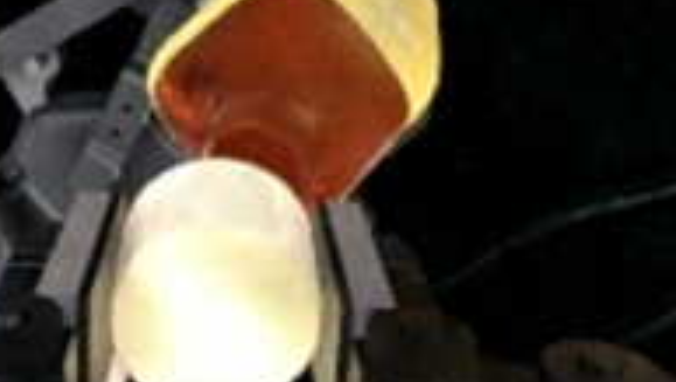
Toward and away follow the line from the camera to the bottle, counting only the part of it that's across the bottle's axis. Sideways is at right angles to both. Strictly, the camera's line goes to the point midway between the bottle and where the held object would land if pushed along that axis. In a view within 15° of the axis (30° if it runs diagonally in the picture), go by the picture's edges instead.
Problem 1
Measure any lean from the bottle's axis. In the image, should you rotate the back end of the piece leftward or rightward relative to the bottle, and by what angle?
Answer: Leftward, 9°
